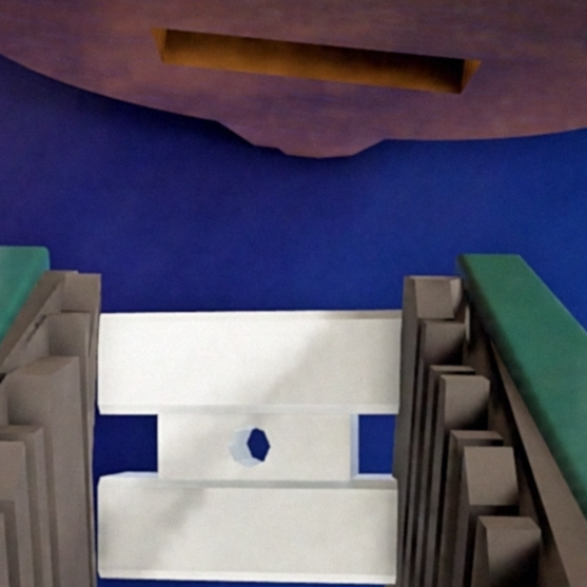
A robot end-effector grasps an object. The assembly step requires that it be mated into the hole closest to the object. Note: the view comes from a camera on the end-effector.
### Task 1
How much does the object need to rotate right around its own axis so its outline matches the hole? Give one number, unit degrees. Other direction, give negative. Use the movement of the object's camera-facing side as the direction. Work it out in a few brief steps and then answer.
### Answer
Across its leading end, its midline runs from [114, 317] to [406, 314]
Matched to the hole, that would run from [110, 316] to [406, 315]
So it's rolled about 8° left
So: 8
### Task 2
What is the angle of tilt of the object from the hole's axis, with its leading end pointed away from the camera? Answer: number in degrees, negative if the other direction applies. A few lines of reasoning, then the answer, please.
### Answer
Leading end at [257, 316]
10 mm back along its center line: [257, 464]
If it were straight, that would be at [242, 462]
The difference has a component of 0.3 px closer to the camera
At about 1.06 px/mm, that's 0.3 / 1.06 = 0.3 mm
Its tail end leans asin(0.3 / 10) = 2° that way, so its leading end points farther from the camera
So: 2
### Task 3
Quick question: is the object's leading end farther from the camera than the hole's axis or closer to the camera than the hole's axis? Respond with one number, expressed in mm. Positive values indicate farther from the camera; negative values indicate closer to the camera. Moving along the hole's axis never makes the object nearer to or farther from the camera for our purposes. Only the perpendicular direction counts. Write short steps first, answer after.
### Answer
Leading end at [257, 316], hole at [313, 62]
Gap along the axis ≈ 17.4 mm
Pushed straight in, it lands at [285, 59]
Its miss has a component of 0.4 px closer to the camera
Scale that way ≈ 3.85 px/mm
Offset = 0.4 / 3.85 = 0.1 mm
So: -0.1
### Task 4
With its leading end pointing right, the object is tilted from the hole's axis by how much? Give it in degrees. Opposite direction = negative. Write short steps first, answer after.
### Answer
Leading end at [257, 316]
10 mm back along its center line: [257, 464]
If it were straight, that would be at [242, 462]
The difference has a component of 15.9 px right
At about 14.79 px/mm, that's 15.9 / 14.79 = 1.1 mm
Its tail end leans asin(1.1 / 10) = 6° that way, so its leading end points left
So: -6
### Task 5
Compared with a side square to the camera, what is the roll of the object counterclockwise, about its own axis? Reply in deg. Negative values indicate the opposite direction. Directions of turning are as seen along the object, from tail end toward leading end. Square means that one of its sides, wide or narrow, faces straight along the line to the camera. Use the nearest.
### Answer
9
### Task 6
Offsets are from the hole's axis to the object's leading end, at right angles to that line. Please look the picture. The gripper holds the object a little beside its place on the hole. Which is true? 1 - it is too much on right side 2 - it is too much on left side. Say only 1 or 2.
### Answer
2
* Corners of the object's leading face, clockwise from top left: [98, 313], [404, 309], [408, 318], [128, 322]
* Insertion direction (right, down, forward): [0.11, -0.99, -0.01]
